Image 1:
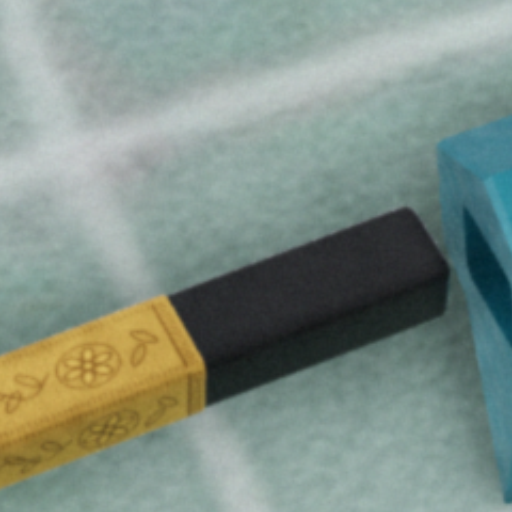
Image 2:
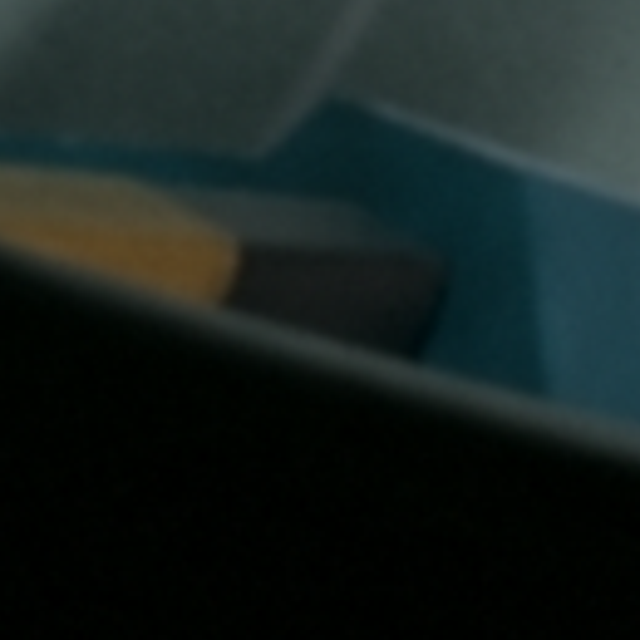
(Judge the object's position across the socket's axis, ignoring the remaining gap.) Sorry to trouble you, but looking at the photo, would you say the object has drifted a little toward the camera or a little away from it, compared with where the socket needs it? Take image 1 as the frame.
toward

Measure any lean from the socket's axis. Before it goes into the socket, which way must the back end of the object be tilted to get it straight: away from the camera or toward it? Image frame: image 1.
The back end must be tilted 5° away from the camera.

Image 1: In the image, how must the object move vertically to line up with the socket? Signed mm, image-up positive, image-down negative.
-2.5 mm

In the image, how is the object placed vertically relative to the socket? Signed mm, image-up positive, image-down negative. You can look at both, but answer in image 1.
+2.5 mm
